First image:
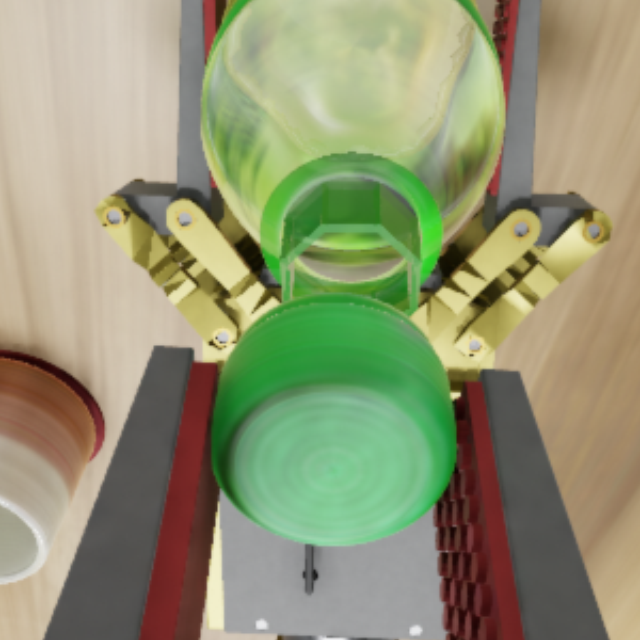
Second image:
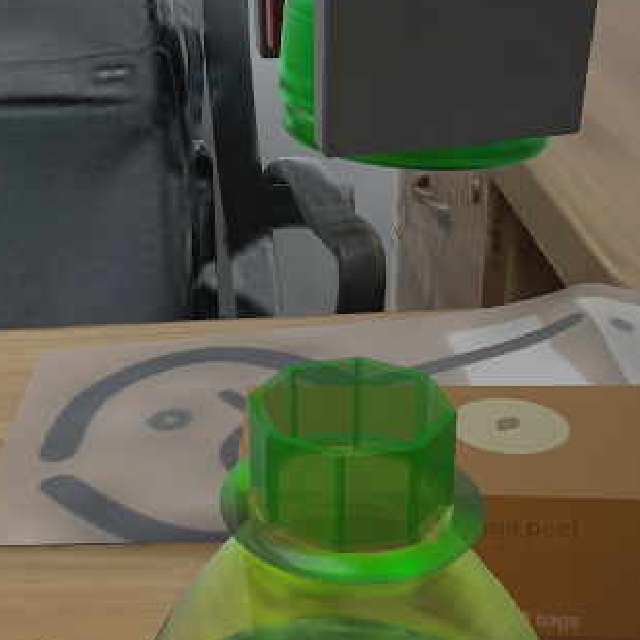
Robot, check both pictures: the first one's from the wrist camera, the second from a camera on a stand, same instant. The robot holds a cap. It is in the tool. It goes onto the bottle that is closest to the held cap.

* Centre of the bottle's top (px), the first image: (350, 286)
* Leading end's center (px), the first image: (333, 384)
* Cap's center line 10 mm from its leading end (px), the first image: (333, 432)
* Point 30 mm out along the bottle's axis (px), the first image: (349, 411)
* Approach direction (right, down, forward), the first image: [0.02, -0.73, 0.69]
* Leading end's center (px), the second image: (411, 131)
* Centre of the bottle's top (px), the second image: (349, 403)
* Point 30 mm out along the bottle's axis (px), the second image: (352, 166)
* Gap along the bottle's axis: 32.5 mm
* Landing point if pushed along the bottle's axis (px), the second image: (402, 388)
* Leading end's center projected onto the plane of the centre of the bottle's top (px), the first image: (337, 248)

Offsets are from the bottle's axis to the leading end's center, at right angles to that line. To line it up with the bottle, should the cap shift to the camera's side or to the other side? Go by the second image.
the camera's side

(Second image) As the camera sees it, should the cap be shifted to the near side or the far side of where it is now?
the near side

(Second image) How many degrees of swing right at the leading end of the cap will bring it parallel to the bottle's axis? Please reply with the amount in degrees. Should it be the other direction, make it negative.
6

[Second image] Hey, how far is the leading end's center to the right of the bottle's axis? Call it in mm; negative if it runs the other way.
6.2

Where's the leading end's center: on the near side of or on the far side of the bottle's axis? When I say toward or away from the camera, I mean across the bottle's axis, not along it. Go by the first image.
Near side

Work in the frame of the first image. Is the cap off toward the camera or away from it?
toward
